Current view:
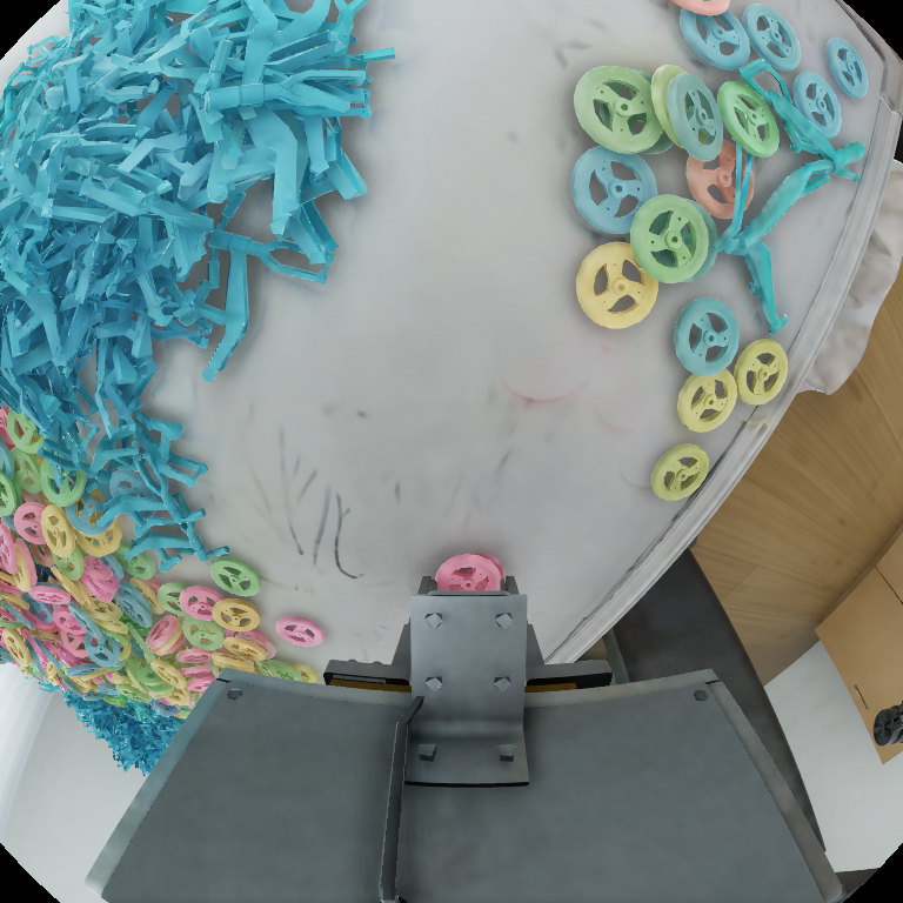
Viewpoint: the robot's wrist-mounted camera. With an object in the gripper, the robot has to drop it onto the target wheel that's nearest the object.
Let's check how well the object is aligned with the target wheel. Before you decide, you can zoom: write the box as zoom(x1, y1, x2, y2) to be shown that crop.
zoom(390, 490, 530, 630)
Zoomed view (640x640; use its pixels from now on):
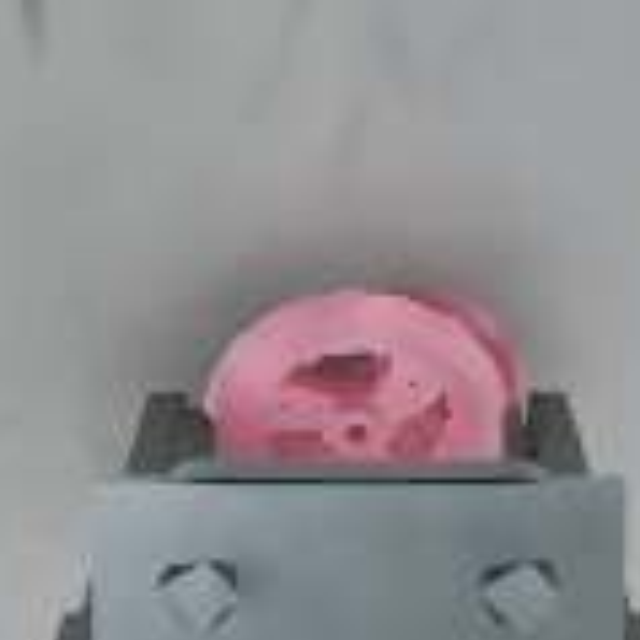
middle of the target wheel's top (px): [380, 407]
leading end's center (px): [357, 402]
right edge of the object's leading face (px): [504, 392]
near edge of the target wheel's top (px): [372, 315]
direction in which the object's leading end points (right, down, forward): [0.04, -0.38, 0.93]
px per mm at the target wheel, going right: 9.4
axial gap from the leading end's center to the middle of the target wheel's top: 5.0 mm
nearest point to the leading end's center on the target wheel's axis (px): [384, 443]
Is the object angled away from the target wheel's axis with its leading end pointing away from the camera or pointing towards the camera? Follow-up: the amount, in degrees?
11 deg away
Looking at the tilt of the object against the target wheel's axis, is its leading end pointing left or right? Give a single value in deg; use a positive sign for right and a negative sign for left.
+3
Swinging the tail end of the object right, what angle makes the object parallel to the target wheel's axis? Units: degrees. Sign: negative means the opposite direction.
+3
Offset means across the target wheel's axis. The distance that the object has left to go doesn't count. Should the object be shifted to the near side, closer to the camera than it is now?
No
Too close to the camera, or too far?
Too close.
